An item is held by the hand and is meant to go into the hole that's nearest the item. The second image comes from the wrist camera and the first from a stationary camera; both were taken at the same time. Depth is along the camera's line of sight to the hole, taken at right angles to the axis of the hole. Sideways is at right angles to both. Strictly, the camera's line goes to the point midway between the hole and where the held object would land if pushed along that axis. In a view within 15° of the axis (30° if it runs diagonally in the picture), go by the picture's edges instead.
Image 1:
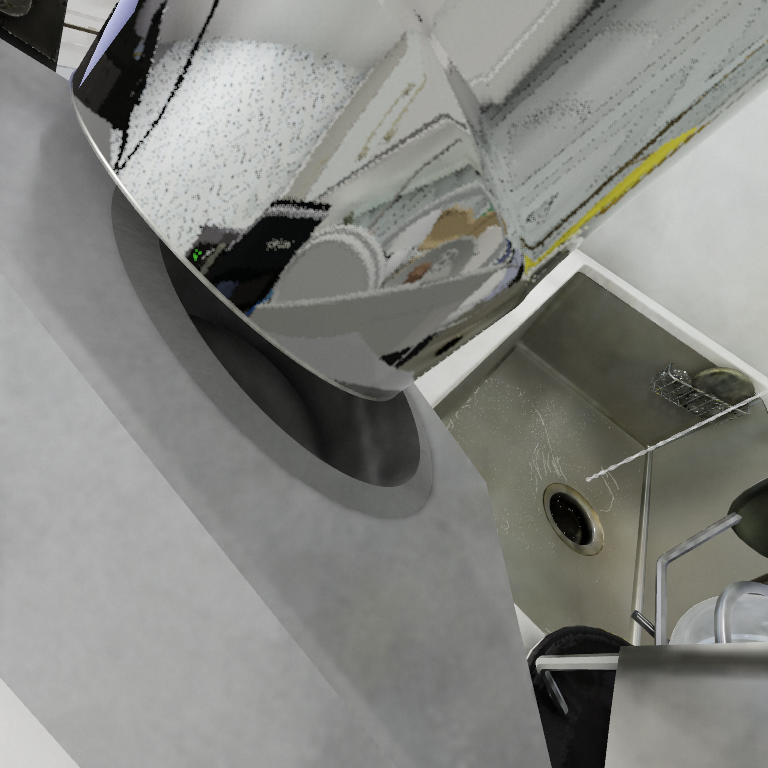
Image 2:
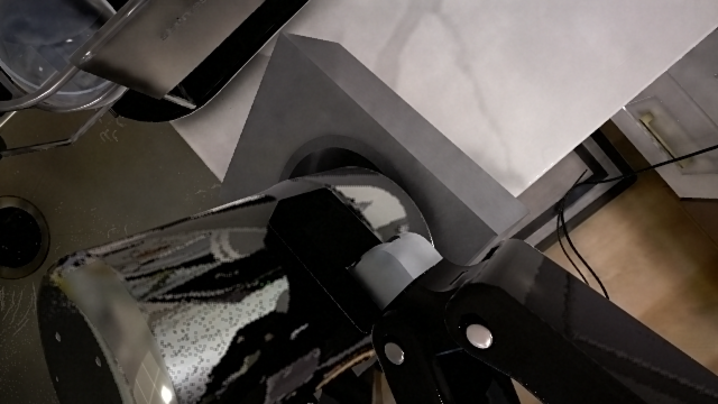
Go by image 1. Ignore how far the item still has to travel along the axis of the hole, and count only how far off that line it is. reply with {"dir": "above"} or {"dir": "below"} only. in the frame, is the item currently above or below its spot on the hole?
{"dir": "above"}
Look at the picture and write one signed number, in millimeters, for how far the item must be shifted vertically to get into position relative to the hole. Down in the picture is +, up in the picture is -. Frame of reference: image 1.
+16.5 mm
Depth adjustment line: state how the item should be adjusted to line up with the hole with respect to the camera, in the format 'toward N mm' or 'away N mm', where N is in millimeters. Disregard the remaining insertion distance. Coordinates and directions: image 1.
away 1.6 mm
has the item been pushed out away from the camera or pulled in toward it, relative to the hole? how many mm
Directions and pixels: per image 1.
pulled in toward the camera, 1.6 mm
